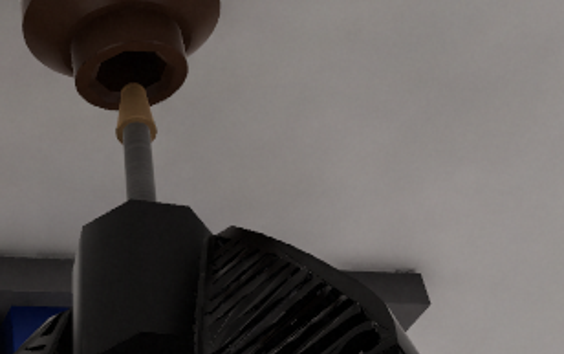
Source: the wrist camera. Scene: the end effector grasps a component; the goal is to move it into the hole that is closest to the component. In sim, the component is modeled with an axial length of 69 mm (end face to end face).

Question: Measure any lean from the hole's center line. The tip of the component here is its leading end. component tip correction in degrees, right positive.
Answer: -3
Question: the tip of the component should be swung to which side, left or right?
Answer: left
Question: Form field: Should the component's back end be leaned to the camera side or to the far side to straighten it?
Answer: The back end should be leaned 18° to the far side.
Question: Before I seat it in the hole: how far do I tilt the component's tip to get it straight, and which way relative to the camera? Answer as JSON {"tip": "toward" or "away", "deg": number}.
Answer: {"tip": "toward", "deg": 18}
